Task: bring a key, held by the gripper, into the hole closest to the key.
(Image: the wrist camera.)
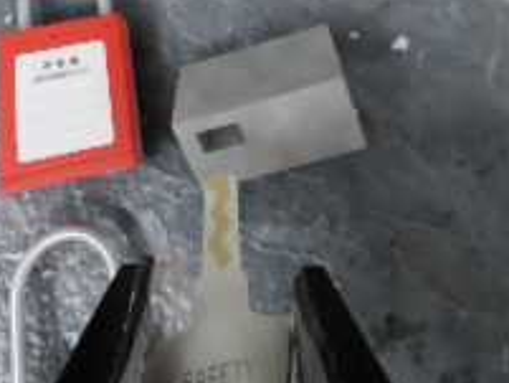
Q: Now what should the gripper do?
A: Roll the key 2° counterclockwise, as seen from its back end. Shift the key 7.3 mm to the far side. Then slide it straight in.

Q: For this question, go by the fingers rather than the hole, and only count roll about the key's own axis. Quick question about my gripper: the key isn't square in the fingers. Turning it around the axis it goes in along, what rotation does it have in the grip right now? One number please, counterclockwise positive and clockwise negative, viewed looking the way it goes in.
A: 18°
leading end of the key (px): (219, 177)
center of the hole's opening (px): (221, 138)
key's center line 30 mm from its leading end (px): (219, 319)
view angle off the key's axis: 46°
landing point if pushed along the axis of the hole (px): (222, 115)
